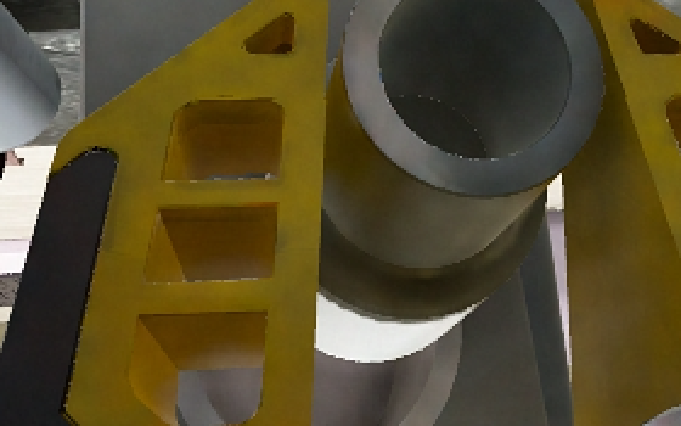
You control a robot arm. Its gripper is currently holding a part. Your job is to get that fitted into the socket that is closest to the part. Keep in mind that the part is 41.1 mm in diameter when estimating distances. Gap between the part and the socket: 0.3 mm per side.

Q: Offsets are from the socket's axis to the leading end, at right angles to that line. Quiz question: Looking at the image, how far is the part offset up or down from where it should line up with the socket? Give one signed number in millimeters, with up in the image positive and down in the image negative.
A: +15.0 mm
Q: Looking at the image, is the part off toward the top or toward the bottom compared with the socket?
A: It's off toward the top of the image.
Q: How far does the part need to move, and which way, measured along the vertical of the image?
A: 15.0 mm toward the bottom
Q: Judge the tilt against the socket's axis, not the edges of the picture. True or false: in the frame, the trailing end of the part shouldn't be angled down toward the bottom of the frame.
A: True
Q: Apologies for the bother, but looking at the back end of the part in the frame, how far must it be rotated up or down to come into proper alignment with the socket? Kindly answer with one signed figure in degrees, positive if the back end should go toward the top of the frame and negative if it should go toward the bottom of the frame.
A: +2°
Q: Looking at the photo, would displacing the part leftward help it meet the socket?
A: Yes
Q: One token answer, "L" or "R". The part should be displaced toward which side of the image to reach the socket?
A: L
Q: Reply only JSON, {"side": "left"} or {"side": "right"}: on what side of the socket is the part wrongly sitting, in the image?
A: {"side": "right"}
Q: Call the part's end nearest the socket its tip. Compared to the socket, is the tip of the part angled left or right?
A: Right.
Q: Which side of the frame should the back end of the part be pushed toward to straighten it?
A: Right
